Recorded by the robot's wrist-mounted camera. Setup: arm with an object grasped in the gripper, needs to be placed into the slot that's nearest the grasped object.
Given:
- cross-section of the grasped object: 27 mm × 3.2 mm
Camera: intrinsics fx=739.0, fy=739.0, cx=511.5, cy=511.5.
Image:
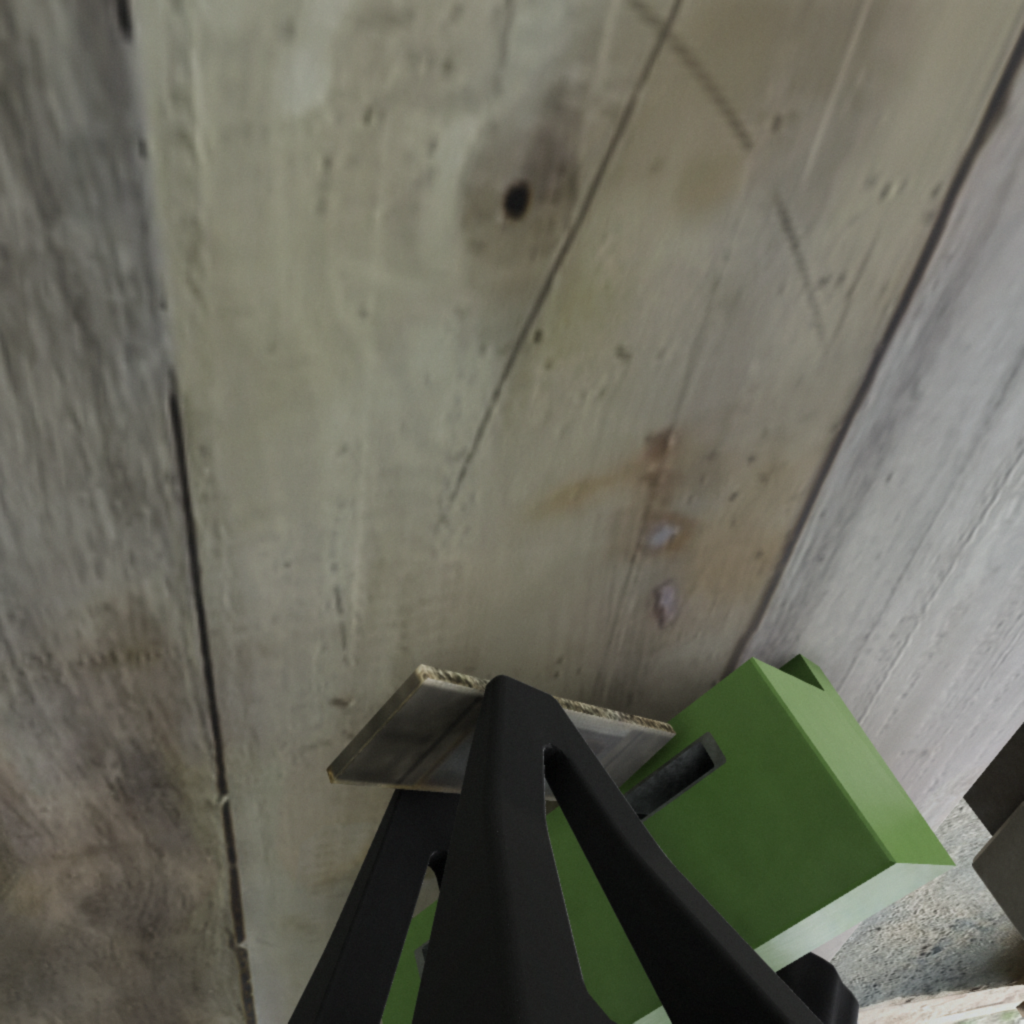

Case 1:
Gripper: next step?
Twist the object 5° clockwise, as seen from its rear end. Move the object 4 mm toward the bottom of the picture and 5 mm toward the viewer. Then slide it straight in.
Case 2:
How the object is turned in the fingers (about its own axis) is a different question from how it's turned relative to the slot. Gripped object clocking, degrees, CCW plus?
+9°
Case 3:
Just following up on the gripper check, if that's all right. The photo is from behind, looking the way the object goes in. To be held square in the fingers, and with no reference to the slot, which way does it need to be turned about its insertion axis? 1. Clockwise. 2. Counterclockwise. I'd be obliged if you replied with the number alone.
1
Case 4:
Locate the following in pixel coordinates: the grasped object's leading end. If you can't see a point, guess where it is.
[635, 764]
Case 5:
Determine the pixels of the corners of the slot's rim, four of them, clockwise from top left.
[607, 809], [700, 740], [715, 766], [619, 835]
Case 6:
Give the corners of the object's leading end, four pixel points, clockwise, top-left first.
[594, 793], [669, 723], [677, 734], [601, 805]
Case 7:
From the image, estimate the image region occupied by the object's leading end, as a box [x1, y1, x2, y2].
[594, 723, 677, 805]
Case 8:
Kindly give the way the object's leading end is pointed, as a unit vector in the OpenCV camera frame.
[0.64, 0.32, 0.70]
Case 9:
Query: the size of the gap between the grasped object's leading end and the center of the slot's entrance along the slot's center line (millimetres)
4 mm
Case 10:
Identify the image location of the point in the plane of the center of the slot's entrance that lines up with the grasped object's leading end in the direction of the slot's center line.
[644, 766]
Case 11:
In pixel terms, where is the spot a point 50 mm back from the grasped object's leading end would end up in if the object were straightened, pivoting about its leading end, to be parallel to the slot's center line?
[498, 738]
